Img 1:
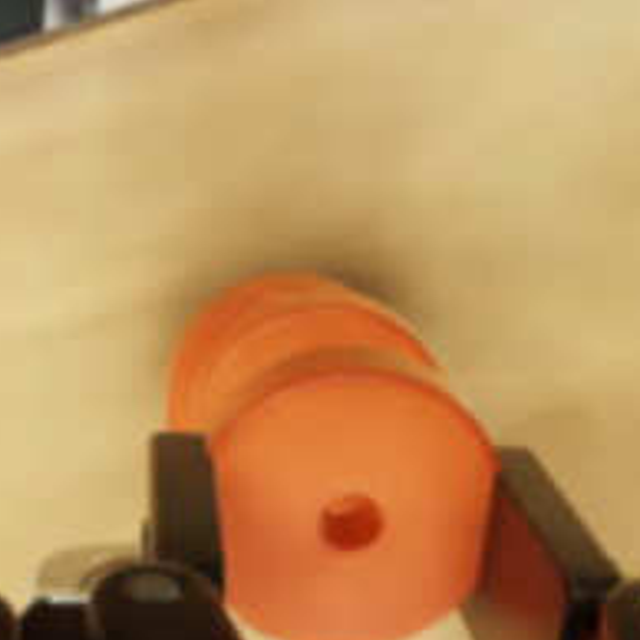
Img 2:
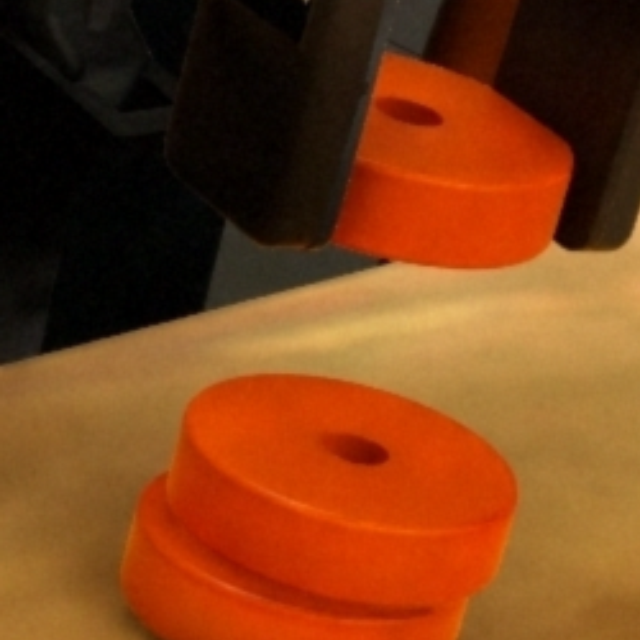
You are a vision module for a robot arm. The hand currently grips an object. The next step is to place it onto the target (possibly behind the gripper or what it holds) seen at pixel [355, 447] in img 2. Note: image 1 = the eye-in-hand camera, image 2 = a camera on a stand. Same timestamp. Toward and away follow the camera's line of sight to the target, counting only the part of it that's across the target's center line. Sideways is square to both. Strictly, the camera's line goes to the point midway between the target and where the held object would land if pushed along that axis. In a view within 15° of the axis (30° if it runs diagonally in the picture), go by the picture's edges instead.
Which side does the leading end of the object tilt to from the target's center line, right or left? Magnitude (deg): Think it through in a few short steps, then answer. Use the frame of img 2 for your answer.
Leading end at [380, 198]
10 mm back along its center line: [404, 111]
If it were straight, that would be at [403, 110]
The difference has a component of 0.4 px right
At about 9.73 px/mm, that's 0.4 / 9.73 = 0.0 mm
Its tail end leans asin(0.0 / 10) = 0° that way
Final answer: 0°
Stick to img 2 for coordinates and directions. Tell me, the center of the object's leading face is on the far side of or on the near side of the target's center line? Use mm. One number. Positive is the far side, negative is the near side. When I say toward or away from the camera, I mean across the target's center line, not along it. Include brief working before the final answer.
Img 2: leading end at [380, 198], target at [355, 447]
Img 1: leading end at [336, 483], target at [322, 430]
Let g be the gap along the axis, d the offset away from img 2's camera, and s the offset to the right in img 2
s ≈ -4.3 mm
In img 2 it looks 25.9 mm out along the axis: 0.92 g + 0.4 d = 25.9
In img 1 it looks -0.6 mm across the axis (right is positive): 0.89 d + 0.45 s = -0.6
Solving: g = 27.5 mm, d = 1.5 mm
Final answer: 1.5
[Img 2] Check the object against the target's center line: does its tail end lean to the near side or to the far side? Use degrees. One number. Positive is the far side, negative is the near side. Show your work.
Leading end at [380, 198]
10 mm back along its center line: [404, 111]
If it were straight, that would be at [403, 110]
The difference has a component of 0.4 px to the near side
At about 2.94 px/mm, that's 0.4 / 2.94 = 0.1 mm
Its tail end leans asin(0.1 / 10) = 1° that way, so its leading end points to the far side
Final answer: -1
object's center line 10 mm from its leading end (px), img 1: [348, 519]
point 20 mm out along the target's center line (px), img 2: [401, 279]
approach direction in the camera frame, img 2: [-0.29, 0.89, 0.36]
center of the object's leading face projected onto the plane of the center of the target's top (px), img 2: [317, 431]
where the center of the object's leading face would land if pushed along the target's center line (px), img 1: [308, 404]
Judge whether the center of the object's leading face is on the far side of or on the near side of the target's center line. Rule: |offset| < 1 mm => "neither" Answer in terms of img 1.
near side
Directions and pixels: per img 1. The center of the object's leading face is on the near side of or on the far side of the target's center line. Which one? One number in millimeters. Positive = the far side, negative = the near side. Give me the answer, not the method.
-4.6
